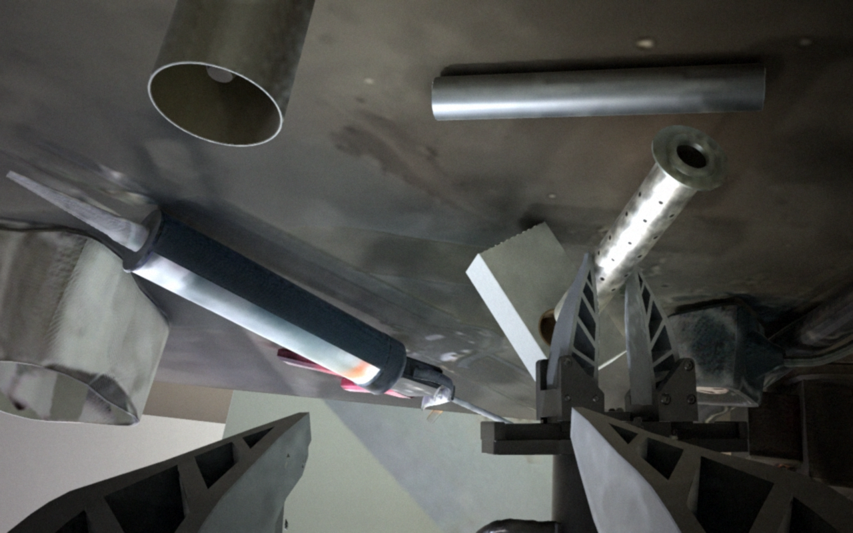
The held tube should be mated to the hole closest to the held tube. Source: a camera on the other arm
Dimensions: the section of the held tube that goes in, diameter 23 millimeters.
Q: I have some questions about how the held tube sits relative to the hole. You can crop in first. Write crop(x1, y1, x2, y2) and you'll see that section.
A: crop(490, 250, 630, 390)
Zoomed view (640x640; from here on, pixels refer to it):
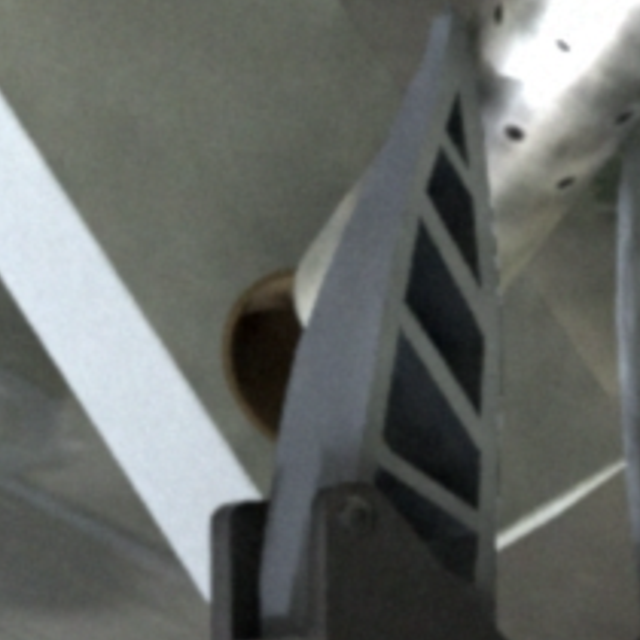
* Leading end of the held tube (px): (377, 307)
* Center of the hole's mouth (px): (318, 363)

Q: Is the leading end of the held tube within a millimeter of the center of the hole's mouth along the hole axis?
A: No
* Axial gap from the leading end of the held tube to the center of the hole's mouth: 20.9 mm
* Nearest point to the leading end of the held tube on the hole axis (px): (377, 308)
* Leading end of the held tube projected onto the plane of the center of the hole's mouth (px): (318, 361)

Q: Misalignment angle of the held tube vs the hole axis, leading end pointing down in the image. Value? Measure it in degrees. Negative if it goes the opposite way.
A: 8

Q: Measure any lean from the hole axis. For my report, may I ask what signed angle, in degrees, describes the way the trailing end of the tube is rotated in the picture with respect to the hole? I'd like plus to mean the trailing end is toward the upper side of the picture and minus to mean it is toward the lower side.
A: +8°
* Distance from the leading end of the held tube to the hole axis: 0.3 mm
